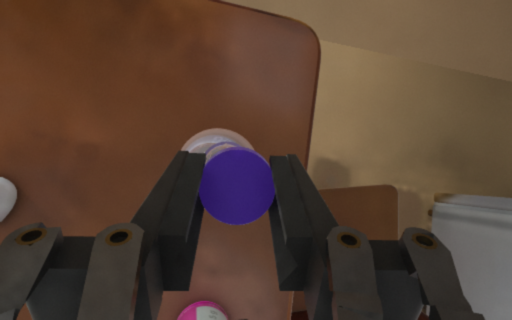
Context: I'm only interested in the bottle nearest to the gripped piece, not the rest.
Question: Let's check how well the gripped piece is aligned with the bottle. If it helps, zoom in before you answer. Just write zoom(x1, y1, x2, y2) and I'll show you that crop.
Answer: zoom(170, 110, 310, 250)
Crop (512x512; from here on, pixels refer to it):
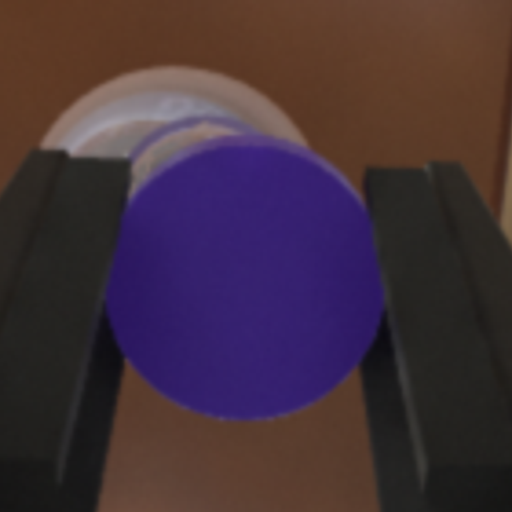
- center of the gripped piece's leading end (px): (246, 266)
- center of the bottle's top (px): (214, 209)
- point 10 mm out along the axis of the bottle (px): (222, 208)
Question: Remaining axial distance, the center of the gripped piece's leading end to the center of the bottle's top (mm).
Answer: Hard to tell from nearly end-on: about 31 to 49 mm. A look from the side would settle it.
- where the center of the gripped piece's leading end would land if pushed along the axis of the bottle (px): (212, 260)
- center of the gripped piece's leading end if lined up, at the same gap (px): (247, 203)
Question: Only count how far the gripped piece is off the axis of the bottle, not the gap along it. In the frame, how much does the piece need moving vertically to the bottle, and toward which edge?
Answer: 7.8 mm, toward the top edge
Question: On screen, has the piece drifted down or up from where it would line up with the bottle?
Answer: Down
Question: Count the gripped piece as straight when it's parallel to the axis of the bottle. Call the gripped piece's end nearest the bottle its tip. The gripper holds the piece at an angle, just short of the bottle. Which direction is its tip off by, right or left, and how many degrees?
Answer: Right, 8.4 degrees
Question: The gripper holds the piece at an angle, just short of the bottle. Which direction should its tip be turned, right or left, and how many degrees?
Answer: Left, 8.4 degrees
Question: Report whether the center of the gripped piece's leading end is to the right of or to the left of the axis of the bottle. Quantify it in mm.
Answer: 0.2 mm left
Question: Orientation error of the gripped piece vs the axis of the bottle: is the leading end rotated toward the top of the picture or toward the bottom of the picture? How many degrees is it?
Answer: 9.2° up
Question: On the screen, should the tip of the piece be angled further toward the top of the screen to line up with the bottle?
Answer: No
